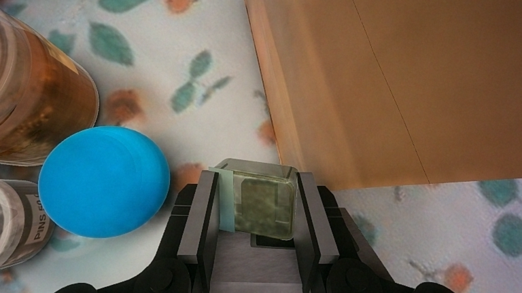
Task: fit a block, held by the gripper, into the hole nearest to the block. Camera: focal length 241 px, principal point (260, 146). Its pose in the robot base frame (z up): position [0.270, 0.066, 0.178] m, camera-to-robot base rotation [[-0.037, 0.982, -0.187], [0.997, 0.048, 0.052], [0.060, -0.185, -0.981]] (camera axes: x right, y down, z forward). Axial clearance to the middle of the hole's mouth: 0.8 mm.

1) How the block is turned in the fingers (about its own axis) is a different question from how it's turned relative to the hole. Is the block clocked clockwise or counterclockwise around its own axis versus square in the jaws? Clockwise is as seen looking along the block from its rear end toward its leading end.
Clockwise
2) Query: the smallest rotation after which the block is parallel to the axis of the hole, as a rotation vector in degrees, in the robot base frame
[-1, 0, -2]
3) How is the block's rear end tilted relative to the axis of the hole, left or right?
Left
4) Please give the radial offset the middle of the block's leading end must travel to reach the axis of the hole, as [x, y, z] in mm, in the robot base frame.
[0.4, 20.2, 0.7]
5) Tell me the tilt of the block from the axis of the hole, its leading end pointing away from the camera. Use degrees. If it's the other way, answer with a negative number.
0.7
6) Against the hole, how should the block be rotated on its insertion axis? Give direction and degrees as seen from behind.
Anticlockwise 15.5°
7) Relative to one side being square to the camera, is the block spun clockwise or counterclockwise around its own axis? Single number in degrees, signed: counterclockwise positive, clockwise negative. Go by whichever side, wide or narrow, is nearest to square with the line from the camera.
-14.6
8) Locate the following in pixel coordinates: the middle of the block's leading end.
(254, 228)
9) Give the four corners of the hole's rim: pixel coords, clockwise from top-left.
(255, 217), (338, 220), (355, 250), (256, 247)
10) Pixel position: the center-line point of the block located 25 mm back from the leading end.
(255, 174)
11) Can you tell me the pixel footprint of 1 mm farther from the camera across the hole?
1.5
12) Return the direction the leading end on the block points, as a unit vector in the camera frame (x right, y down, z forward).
[-0.02, 0.95, 0.30]
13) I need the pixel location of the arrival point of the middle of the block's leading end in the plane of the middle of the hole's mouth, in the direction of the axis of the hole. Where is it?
(254, 229)
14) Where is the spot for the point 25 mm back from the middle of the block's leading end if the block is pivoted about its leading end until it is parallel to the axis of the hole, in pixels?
(257, 174)
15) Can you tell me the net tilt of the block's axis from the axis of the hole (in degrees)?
2.2°
